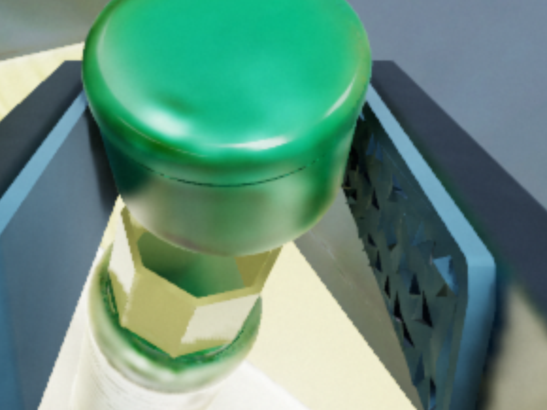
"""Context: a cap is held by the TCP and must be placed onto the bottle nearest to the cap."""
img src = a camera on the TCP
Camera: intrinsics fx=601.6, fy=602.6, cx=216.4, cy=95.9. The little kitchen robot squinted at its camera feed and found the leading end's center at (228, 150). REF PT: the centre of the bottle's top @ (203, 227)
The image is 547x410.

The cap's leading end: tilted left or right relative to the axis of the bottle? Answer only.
Right

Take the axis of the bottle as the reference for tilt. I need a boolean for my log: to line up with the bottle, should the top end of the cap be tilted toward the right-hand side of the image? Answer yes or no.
yes

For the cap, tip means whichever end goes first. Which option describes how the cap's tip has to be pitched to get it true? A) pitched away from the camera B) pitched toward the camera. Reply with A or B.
B

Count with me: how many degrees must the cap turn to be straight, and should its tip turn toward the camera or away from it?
9 degrees, toward the camera.
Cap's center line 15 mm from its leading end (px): (226, 83)
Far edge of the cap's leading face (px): (255, 69)
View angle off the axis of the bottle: 34 degrees
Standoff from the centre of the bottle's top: 20.3 mm
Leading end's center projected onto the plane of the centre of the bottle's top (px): (200, 225)
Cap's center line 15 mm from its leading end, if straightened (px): (254, 79)
